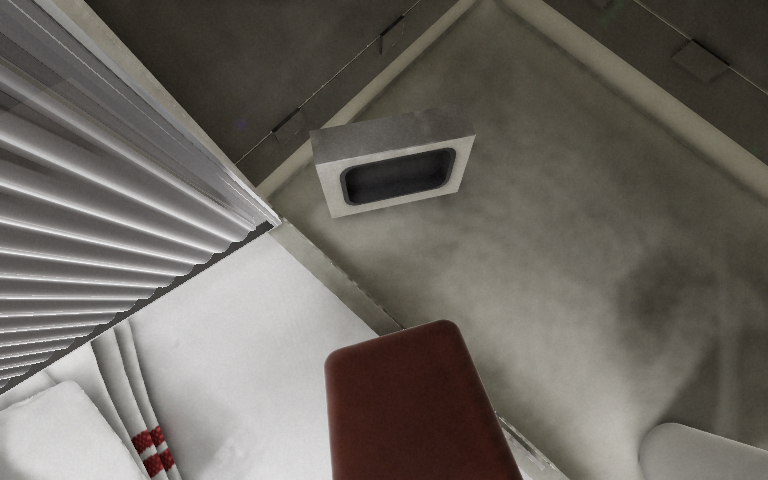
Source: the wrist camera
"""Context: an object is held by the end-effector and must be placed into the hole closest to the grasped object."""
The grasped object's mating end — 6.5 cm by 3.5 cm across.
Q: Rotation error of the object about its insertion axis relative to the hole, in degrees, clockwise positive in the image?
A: -6

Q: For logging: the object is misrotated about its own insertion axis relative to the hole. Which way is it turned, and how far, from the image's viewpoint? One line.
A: counterclockwise 6 degrees

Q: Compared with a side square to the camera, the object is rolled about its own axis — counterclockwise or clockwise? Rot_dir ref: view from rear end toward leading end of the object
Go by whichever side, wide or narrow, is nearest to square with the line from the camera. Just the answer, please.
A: Counterclockwise

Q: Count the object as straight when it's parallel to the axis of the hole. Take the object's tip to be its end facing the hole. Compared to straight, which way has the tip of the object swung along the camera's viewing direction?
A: Away from the camera

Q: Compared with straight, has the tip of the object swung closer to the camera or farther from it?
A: farther

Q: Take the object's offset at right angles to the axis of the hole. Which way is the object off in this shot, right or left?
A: It's off to the left.

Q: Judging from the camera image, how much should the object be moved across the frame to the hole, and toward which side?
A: 28.8 mm toward the right

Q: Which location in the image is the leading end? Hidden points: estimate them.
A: [392, 344]

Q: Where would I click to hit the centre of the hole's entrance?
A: [398, 178]

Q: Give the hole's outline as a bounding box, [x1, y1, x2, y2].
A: [342, 148, 453, 205]

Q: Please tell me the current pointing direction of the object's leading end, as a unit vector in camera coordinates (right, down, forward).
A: [-0.21, -0.69, 0.69]

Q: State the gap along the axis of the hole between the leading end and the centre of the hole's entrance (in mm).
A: 97.9 mm

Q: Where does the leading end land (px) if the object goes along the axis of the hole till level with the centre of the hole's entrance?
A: [354, 188]

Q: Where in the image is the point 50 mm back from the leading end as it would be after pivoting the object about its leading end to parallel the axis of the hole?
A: [420, 463]

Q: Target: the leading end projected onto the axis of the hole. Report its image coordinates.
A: [448, 329]
